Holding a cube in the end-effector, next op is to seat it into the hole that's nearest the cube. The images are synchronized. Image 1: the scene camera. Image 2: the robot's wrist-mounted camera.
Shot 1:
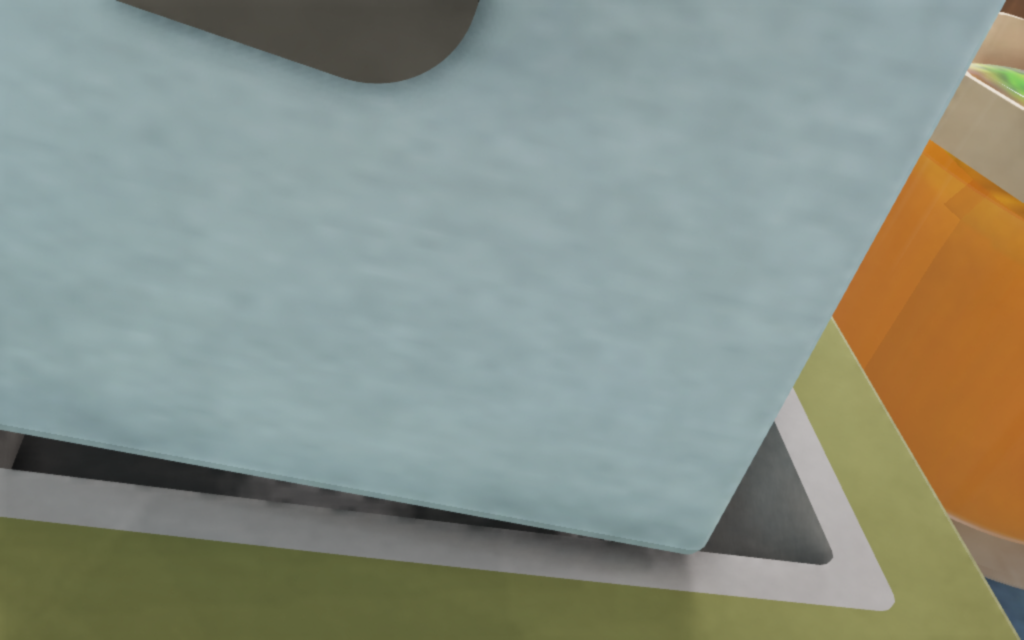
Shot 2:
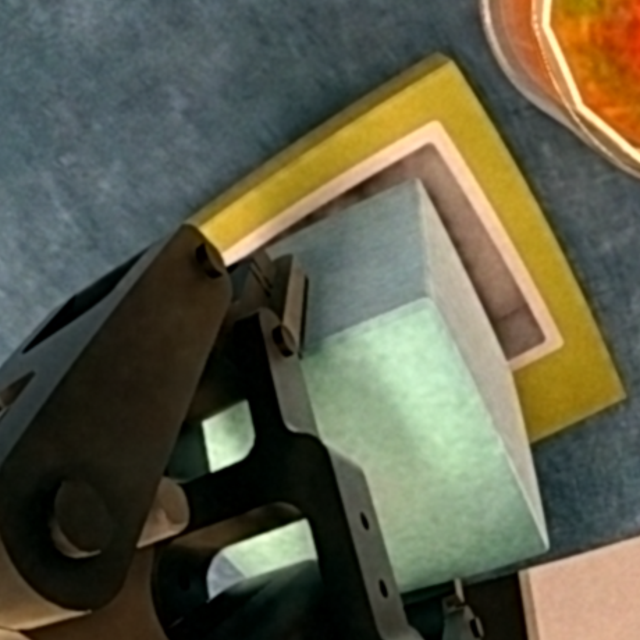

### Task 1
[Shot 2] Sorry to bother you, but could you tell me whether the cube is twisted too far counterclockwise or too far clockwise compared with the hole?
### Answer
Clockwise

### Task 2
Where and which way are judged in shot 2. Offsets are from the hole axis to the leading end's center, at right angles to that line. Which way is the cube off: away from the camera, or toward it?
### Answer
away

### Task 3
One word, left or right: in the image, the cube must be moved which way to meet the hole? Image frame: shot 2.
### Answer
right

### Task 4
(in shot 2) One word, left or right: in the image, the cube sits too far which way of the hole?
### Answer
left

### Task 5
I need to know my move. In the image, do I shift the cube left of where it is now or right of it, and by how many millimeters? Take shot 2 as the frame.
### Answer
Right of it, 8.0 mm
